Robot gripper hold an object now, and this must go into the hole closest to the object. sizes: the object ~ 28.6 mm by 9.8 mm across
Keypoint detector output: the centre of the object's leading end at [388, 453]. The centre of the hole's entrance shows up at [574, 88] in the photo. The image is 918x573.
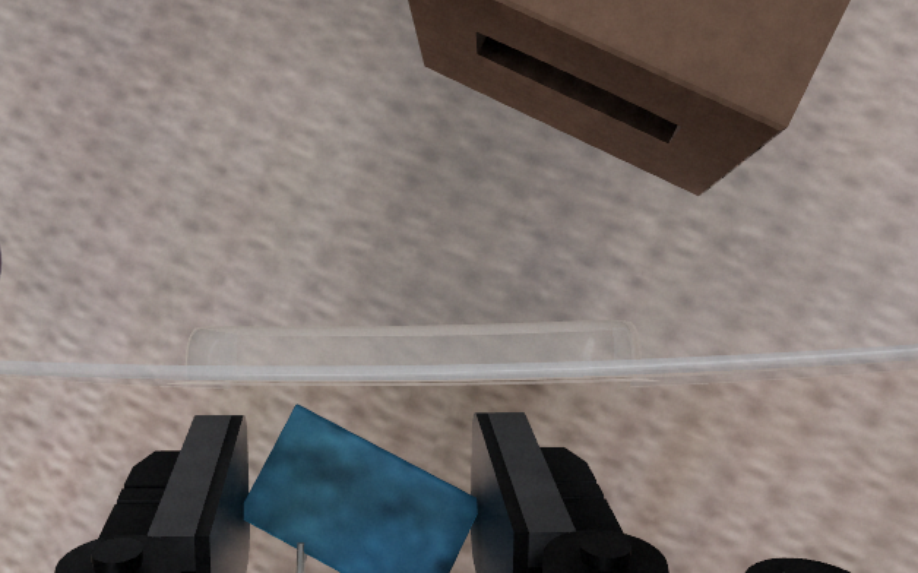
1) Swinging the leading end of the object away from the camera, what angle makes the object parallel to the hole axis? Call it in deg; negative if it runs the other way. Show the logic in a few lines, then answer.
If it were straight, the object would be seen about 97° from end-on
It's seen about 87° from end-on
Its back end leans 97 - 87 = 10° nearer to the camera, so its leading end points further from the camera
=> -10
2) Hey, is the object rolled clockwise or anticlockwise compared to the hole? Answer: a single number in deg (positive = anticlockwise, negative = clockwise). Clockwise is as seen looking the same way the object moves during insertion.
-2
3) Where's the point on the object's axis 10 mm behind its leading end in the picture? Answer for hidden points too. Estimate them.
[355, 518]
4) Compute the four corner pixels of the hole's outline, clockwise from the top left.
[475, 29], [682, 126], [668, 143], [477, 54]
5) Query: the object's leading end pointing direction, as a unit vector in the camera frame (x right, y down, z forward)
[0.46, -0.86, 0.23]
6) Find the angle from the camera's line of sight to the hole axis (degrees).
76
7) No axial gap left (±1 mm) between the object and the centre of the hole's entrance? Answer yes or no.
no
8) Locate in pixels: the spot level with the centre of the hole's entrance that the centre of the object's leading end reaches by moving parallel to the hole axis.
[573, 88]
